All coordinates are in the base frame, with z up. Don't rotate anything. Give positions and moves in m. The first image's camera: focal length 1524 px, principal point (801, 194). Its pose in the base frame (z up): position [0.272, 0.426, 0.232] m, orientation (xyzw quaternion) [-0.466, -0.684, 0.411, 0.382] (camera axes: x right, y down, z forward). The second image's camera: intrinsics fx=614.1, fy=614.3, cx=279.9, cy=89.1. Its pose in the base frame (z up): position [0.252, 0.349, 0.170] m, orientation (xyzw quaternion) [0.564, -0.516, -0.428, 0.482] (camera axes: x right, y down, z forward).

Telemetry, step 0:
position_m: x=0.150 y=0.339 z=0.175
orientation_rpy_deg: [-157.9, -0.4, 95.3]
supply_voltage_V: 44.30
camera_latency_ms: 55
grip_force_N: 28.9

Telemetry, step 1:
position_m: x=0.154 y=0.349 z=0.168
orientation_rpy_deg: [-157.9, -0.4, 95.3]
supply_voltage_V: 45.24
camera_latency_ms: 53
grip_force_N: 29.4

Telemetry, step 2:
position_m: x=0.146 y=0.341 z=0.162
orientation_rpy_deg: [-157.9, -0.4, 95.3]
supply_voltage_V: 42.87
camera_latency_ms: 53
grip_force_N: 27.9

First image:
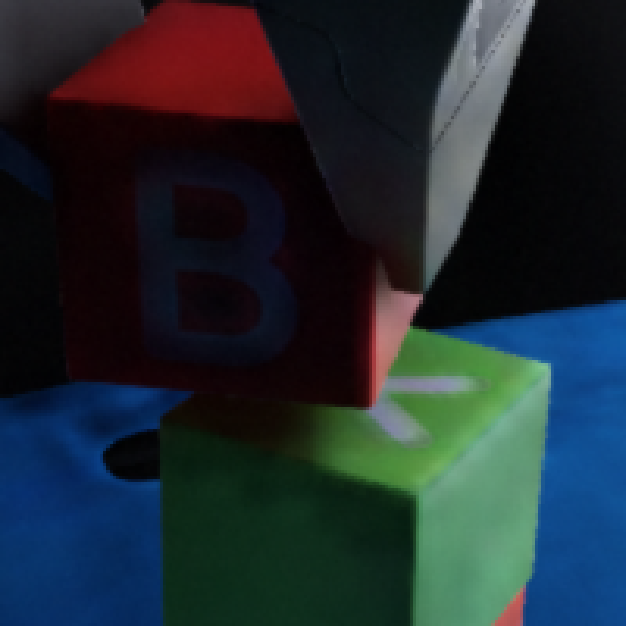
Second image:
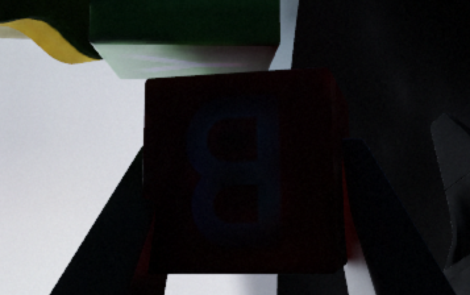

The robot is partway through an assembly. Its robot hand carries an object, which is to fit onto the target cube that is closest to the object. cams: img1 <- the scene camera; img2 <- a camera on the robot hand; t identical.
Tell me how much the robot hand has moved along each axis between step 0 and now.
x=-0.004 y=0.002 z=-0.013
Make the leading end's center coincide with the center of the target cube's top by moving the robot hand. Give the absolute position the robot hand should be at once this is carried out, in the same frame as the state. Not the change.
x=0.145 y=0.353 z=0.157
